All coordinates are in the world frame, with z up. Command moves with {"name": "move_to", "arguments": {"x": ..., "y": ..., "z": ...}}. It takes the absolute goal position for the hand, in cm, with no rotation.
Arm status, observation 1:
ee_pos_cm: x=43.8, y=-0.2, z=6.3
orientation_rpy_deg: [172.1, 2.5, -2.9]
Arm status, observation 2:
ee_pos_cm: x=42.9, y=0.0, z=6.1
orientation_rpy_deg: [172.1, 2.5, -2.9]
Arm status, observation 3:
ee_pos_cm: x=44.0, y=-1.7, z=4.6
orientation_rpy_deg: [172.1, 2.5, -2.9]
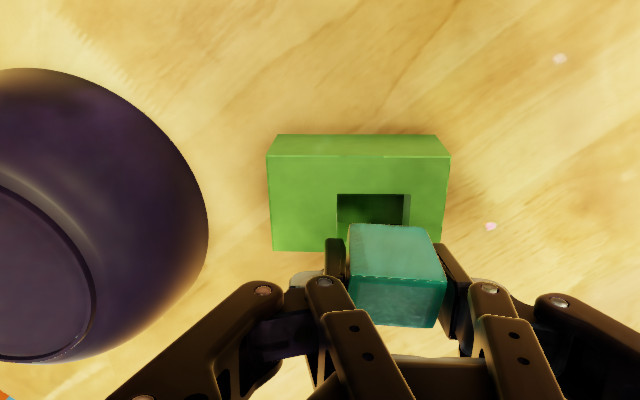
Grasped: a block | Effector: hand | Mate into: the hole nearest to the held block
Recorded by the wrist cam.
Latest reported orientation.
[172.1, 2.5, -2.9]
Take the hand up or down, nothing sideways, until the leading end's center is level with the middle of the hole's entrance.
{"name": "move_to", "arguments": {"x": 44.0, "y": -1.7, "z": 2.2}}
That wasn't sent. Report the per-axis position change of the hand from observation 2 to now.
x=1.1, y=-1.7, z=-1.5
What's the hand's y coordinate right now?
-1.7
